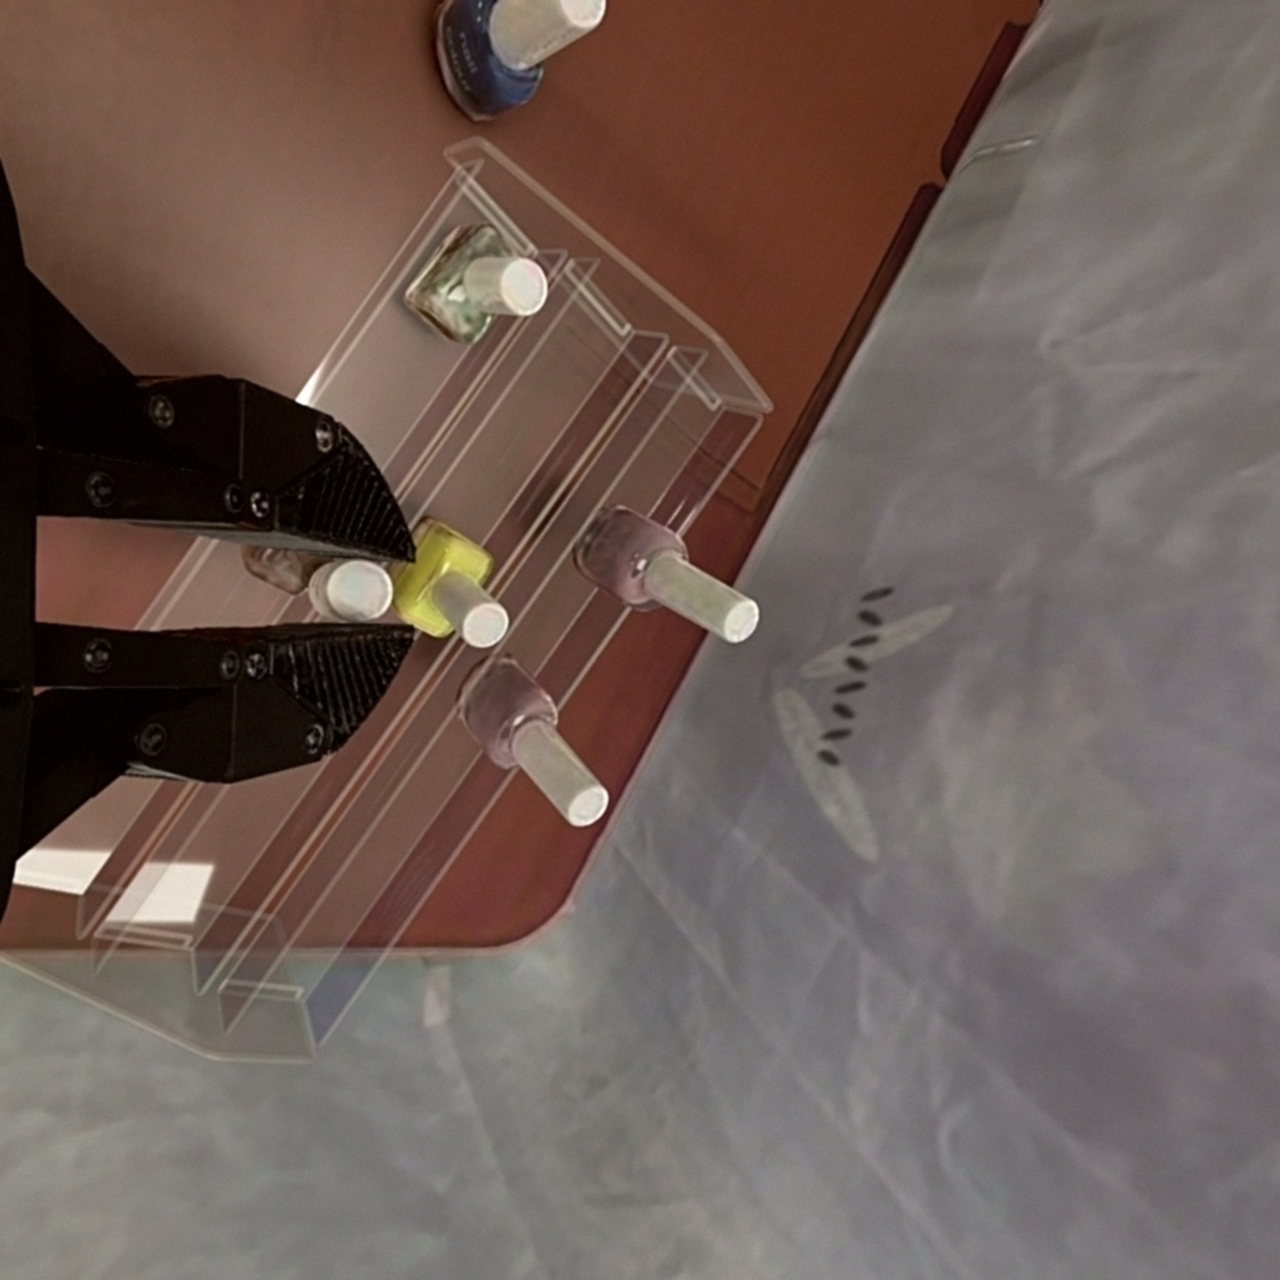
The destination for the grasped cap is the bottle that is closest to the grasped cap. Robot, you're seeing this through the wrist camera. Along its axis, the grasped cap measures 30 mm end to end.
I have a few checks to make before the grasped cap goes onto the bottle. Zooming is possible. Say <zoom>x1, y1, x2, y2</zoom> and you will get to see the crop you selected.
<zoom>220, 520, 460, 760</zoom>
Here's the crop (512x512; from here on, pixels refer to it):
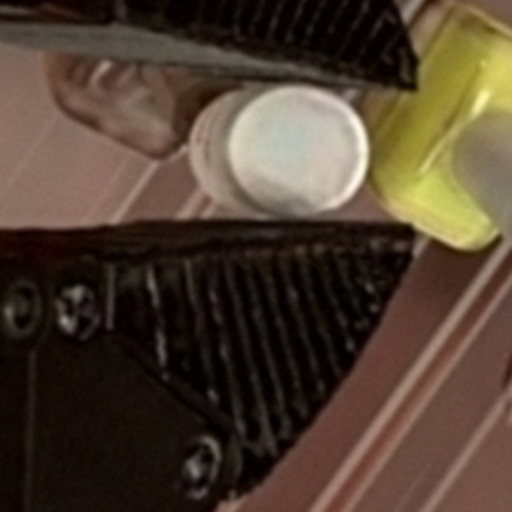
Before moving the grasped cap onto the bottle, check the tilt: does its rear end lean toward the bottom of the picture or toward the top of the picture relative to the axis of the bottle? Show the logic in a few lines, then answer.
Leading end at (256, 151)
30 mm back along its center line: (298, 151)
If it were straight, that would be at (314, 239)
The difference has a component of 82.8 px toward the top of the picture
At about 8.04 px/mm, that's 82.8 / 8.04 = 10.3 mm
Its rear end leans asin(10.3 / 30) = 20° that way, so its leading end points toward the bottom of the picture
=> Up
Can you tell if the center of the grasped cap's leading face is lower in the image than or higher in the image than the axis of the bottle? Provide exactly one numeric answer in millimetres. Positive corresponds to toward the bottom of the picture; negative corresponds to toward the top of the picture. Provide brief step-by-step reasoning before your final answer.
Leading end at (256, 151), bottle at (216, 118)
Gap along the axis ≈ 23.6 mm
Pushed straight on, it lands at (219, 95)
Its miss has a component of 22.0 px toward the top of the picture
Scale that way ≈ 6.69 px/mm
Offset = 22.0 / 6.69 = 3.3 mm
=> -3.3
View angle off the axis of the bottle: 21 degrees
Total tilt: 20 degrees
